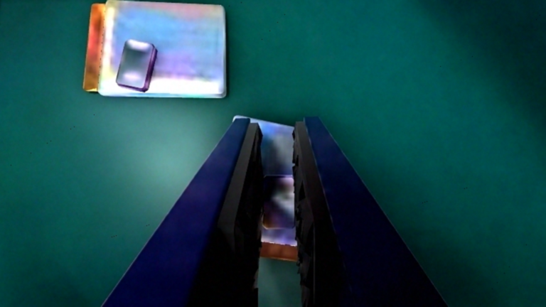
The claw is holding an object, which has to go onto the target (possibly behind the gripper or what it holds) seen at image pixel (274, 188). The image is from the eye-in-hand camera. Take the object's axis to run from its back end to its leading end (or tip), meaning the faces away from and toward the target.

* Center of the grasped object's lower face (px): x=279, y=200
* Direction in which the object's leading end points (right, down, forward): [0.02, -0.04, 1.00]

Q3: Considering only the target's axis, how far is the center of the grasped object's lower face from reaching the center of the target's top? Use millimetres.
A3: Unclear from nearly end-on: roughly 0 to 11 mm. A side view would help.
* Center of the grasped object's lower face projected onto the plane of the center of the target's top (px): x=277, y=199

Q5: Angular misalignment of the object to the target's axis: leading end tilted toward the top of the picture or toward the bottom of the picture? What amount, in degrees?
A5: 7.5° up

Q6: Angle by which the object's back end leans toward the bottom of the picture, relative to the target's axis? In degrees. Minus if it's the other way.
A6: 7.5

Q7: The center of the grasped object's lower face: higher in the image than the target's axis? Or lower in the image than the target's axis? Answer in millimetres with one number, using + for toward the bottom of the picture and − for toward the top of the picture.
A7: 3.1

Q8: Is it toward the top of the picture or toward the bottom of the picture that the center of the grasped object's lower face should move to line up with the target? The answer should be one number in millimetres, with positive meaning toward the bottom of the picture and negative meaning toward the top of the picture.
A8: -3.1

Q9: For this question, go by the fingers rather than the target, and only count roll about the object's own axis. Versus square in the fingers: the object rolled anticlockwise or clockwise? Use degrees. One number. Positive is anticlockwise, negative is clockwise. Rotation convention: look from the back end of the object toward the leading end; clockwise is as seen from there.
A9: -0.8
